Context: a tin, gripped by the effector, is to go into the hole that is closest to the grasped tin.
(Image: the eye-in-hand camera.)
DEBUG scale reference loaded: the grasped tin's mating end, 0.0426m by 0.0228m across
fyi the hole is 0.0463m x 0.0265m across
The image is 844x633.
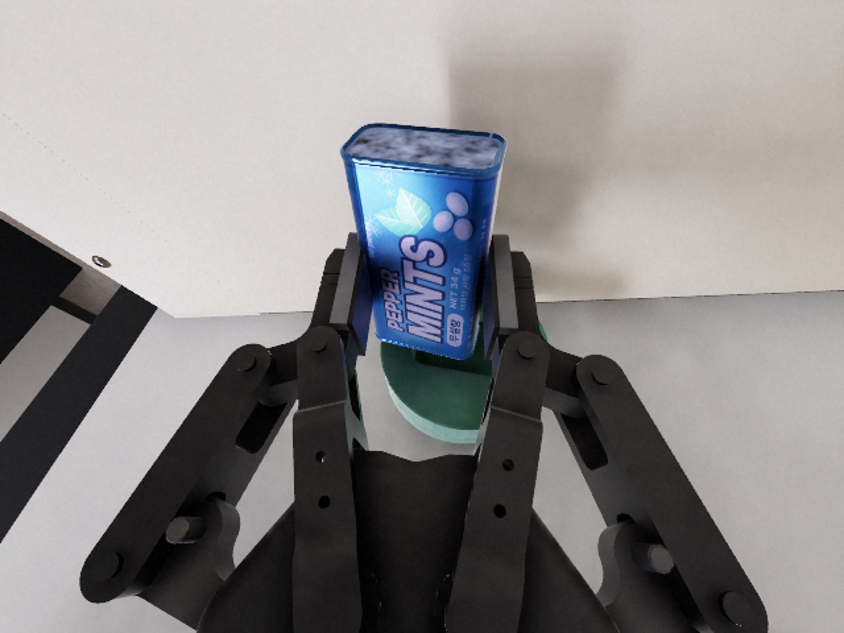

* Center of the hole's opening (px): (464, 344)
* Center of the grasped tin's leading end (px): (426, 329)
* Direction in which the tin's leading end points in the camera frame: [0.01, 0.65, 0.76]
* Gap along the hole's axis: 13.1 mm
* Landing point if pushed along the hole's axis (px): (427, 343)
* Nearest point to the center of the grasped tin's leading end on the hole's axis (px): (466, 330)
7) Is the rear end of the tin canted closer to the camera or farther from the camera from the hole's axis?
Farther
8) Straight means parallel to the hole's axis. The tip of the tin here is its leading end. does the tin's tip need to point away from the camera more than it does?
yes
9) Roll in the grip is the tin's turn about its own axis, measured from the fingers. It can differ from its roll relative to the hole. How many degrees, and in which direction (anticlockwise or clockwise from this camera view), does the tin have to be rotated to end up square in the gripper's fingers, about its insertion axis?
13°, anticlockwise
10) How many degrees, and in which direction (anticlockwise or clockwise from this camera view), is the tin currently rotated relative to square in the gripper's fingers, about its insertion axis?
13°, clockwise
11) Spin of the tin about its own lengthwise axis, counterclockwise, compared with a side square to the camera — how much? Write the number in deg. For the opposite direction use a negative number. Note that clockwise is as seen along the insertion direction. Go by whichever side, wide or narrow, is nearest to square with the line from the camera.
-16
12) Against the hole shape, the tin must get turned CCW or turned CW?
CCW
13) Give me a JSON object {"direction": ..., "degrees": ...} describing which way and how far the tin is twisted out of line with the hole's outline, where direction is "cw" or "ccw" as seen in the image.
{"direction": "cw", "degrees": 5}
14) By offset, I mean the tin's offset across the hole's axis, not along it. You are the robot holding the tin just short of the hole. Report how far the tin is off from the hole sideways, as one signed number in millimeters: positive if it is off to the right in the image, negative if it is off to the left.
-16.8 mm
